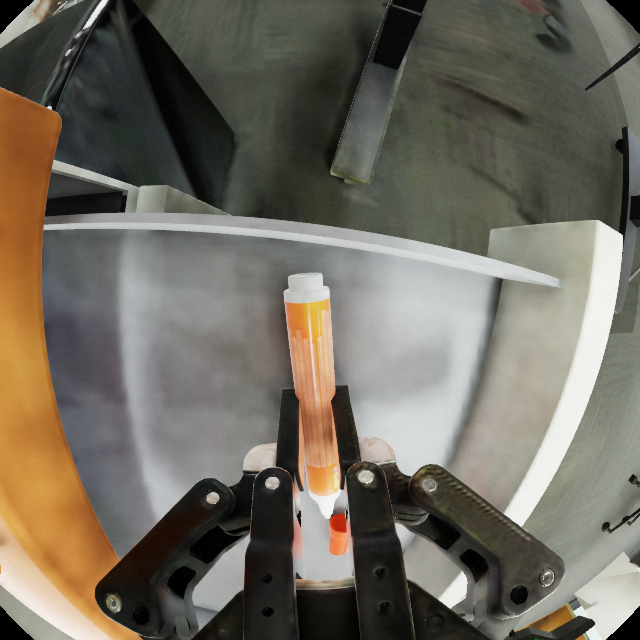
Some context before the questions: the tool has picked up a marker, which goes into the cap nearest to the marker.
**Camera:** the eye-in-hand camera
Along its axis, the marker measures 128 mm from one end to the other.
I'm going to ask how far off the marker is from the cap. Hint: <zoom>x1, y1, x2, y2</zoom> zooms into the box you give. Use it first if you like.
<zoom>280, 460, 380, 560</zoom>
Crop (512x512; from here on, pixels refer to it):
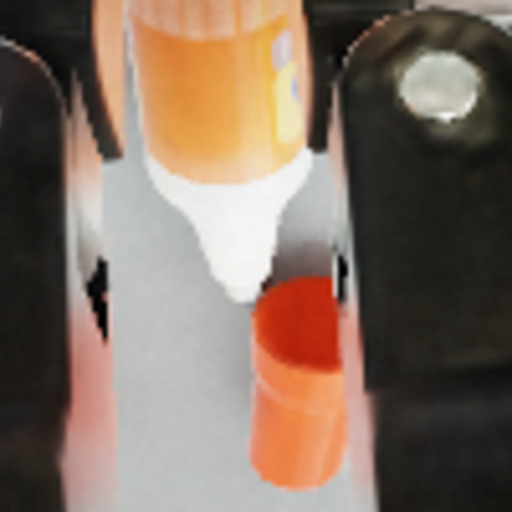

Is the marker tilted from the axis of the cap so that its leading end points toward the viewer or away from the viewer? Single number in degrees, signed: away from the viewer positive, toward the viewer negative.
5

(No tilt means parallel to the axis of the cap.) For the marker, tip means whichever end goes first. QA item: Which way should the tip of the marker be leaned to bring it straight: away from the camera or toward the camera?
The tip should be leaned 5° toward the camera.

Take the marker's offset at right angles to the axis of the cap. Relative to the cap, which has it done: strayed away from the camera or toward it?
away

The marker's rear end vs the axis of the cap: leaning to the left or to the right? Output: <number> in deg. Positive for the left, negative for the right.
7

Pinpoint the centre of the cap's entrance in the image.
(319, 322)

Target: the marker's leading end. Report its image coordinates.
(243, 292)

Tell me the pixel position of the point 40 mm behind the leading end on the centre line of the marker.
(218, 43)

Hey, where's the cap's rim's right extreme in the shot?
(379, 328)

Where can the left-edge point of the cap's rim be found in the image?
(259, 316)

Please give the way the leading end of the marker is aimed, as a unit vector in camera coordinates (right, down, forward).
[0.07, 0.96, 0.27]

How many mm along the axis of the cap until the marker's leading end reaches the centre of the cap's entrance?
1.7 mm

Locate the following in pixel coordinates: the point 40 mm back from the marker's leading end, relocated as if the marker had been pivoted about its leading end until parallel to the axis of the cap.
(274, 22)

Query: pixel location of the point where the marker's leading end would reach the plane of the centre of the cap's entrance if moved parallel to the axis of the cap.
(242, 301)
